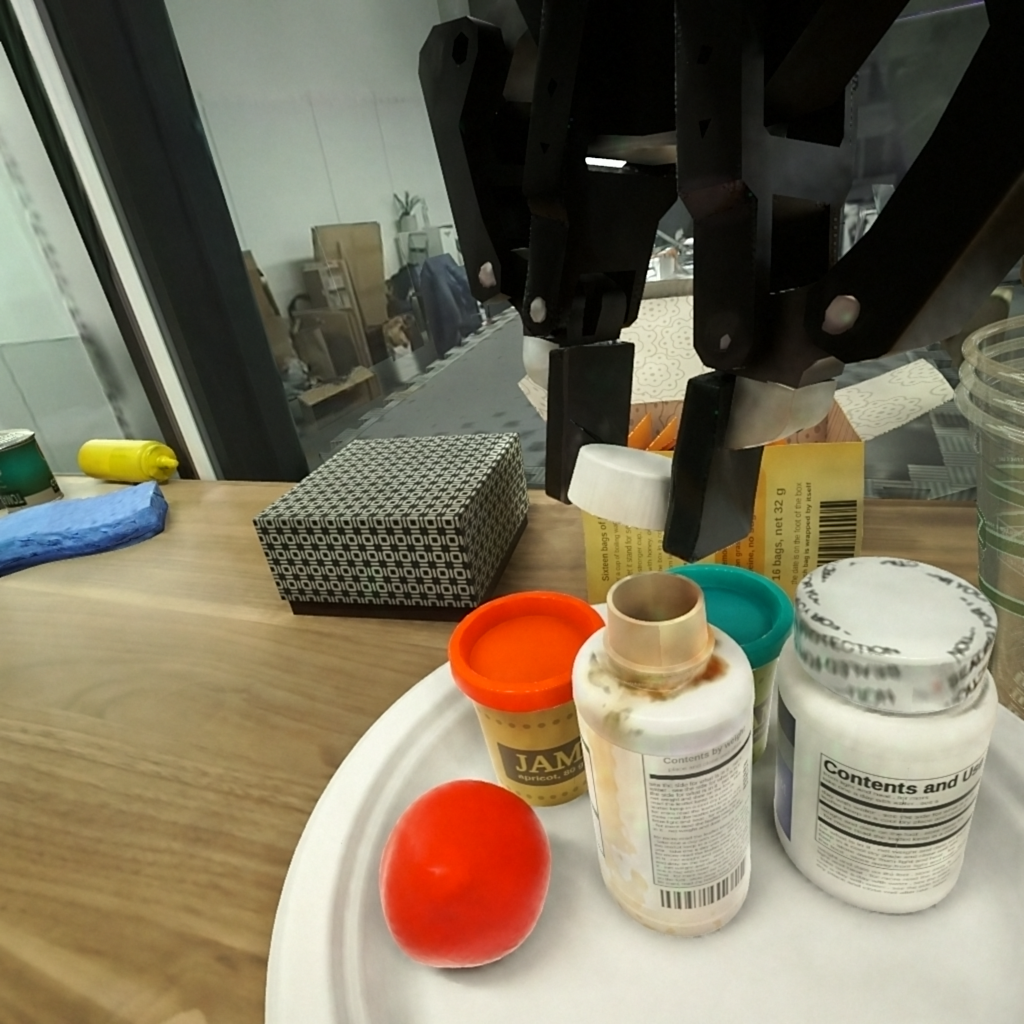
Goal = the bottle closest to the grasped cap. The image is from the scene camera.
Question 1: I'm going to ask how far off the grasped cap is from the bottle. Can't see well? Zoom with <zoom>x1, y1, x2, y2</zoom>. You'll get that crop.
<zoom>500, 430, 760, 690</zoom>
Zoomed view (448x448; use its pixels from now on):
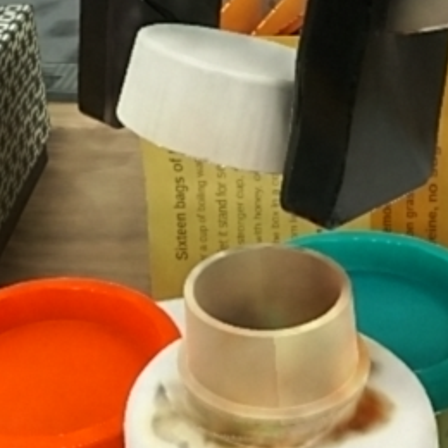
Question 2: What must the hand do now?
Tilt the grasped cap's top 18° left and 12° towards the camera, pivoting on its leading end. Shift the grasped cap 4 mm right and 5 mm towards the camera. Then slide it straight on.
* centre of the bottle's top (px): (266, 285)
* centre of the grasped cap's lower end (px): (220, 137)
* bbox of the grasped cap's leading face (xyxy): [117, 102, 327, 177]
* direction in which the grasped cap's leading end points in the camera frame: [-0.19, 0.94, 0.30]
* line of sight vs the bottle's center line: 55°
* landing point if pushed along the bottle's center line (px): (230, 265)
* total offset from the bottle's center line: 7 mm
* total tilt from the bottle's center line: 21°
